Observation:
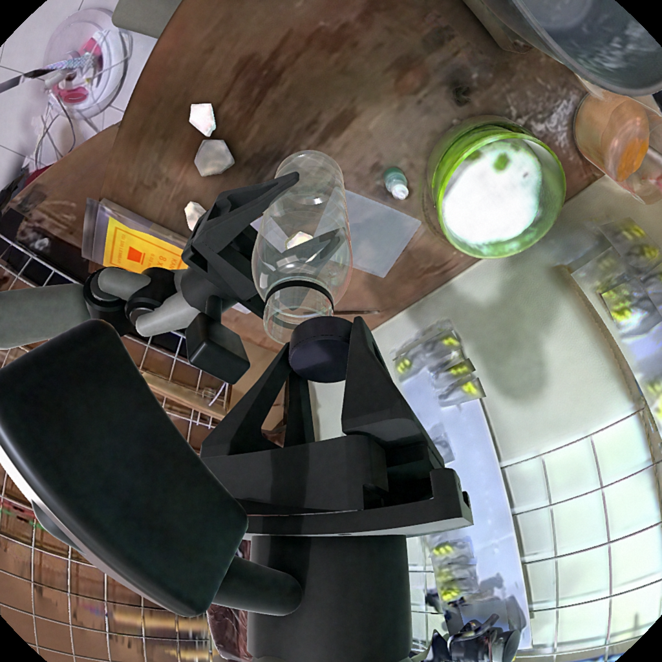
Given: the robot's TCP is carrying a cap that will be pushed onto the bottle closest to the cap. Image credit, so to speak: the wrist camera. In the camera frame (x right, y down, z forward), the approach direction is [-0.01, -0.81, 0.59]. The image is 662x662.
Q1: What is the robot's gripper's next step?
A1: Tilt the cap's tail end 7.1° further from the camera, pivoting on its leading end. Move the cap 15.5 mm to the left and 3.0 mm nearer to the camera. Then slide it straight on.
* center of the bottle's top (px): (297,328)
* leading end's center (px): (326,342)
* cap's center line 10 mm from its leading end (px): (326,357)
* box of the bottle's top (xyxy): [263, 306, 331, 347]
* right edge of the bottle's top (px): (332,329)
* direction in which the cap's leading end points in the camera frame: [-0.02, -0.73, 0.68]
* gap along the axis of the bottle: 6.2 mm
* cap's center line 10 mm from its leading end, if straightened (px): (326,358)
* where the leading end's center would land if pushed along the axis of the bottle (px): (326,332)
